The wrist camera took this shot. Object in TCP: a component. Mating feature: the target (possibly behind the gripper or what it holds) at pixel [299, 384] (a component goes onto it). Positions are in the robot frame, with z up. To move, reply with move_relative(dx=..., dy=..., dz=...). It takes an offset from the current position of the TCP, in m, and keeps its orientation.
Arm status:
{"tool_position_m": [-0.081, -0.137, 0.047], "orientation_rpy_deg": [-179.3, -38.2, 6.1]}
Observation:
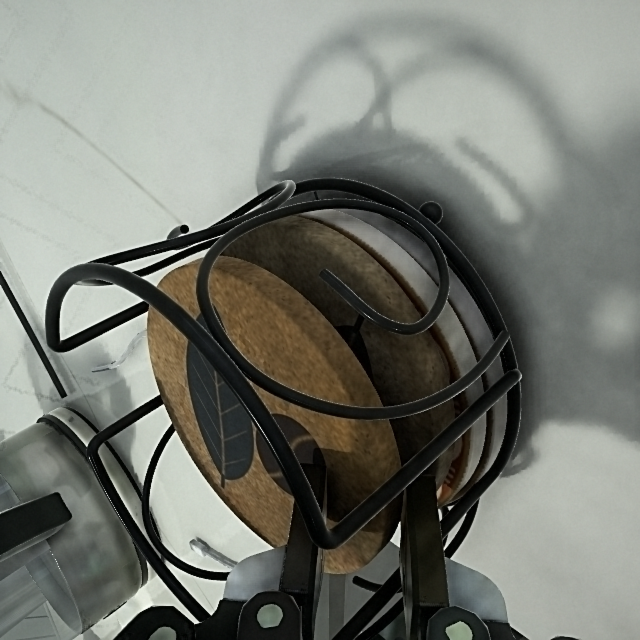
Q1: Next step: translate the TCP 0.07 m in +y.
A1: move_relative(dx=0.000, dy=0.070, dz=0.000)
